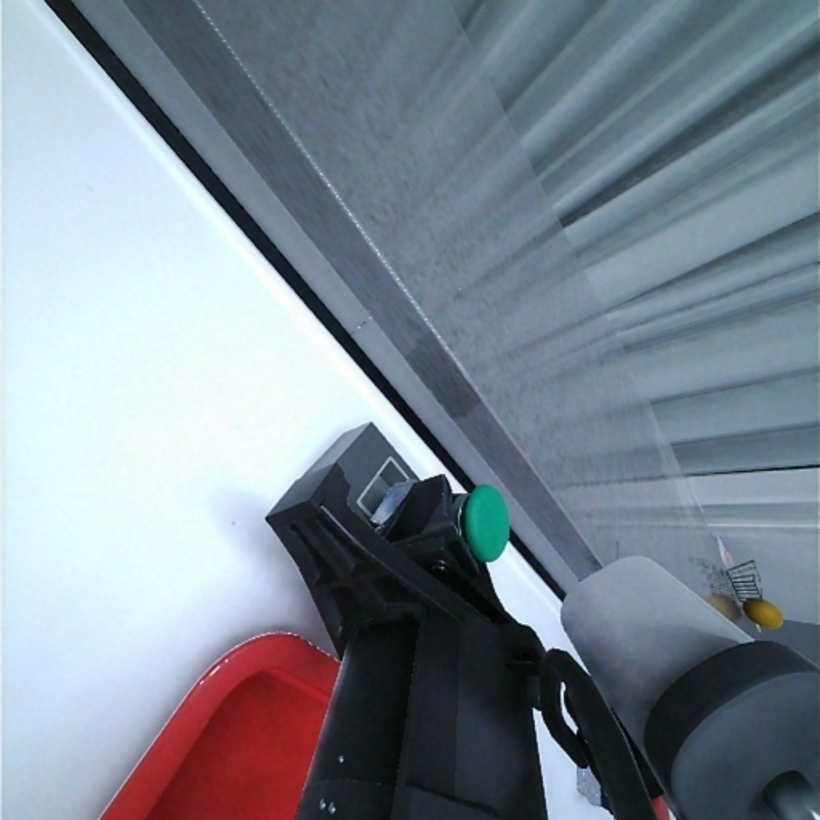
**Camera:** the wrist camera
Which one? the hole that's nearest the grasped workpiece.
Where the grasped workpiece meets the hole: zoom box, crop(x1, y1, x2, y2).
crop(290, 430, 510, 650)
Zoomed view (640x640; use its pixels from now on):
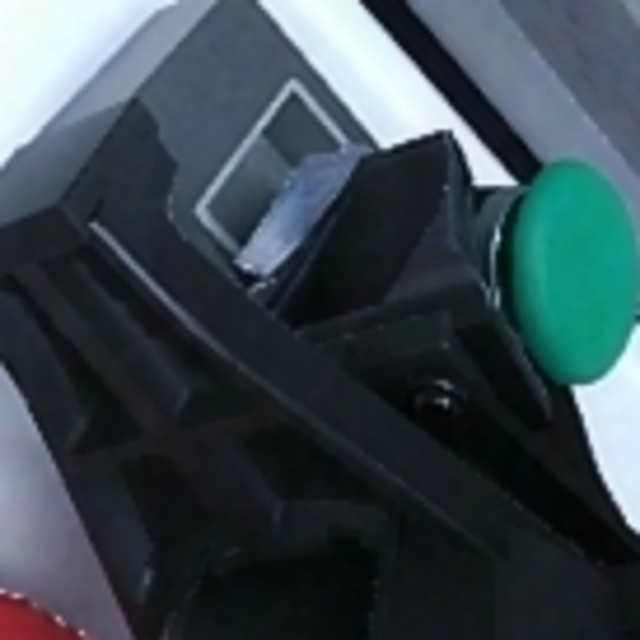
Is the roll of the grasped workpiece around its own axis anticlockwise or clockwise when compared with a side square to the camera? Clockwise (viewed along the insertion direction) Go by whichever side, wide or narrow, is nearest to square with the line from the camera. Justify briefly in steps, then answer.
Across its leading end, its midline runs from (272, 303) to (337, 194)
Square to the camera, that would run from (300, 316) to (312, 179)
So it's rolled about 35° clockwise
So: Clockwise
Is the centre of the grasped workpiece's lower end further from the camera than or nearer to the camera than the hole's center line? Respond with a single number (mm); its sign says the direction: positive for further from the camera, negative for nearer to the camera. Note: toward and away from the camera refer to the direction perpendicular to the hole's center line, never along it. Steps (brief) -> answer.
Leading end at (306, 246), hole at (288, 186)
Gap along the axis ≈ 9.4 mm
Pushed straight in, it lands at (282, 246)
Its miss has a component of 8.9 px nearer to the camera
Scale that way ≈ 3.31 px/mm
Offset = 8.9 / 3.31 = 2.7 mm
So: -2.7
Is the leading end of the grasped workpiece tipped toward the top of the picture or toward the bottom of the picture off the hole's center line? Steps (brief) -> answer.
Leading end at (306, 246)
50 mm back along its center line: (481, 259)
If it were straight, that would be at (468, 243)
The difference has a component of 18.0 px toward the bottom of the picture
At about 5.54 px/mm, that's 18.0 / 5.54 = 3.2 mm
Its tail end leans asin(3.2 / 50) = 4° that way, so its leading end points toward the top of the picture
So: Up
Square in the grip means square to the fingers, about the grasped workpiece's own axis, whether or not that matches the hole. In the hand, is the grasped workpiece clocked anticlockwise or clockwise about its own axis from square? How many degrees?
6° anticlockwise
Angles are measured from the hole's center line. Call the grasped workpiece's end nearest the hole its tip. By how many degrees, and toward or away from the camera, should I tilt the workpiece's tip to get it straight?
4 degrees, away from the camera.
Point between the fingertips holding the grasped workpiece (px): (460, 197)
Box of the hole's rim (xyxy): [203, 87, 362, 295]
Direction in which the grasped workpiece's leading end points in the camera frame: [-0.70, 0.19, 0.68]
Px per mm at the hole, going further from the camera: 3.3
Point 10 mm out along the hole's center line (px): (314, 184)
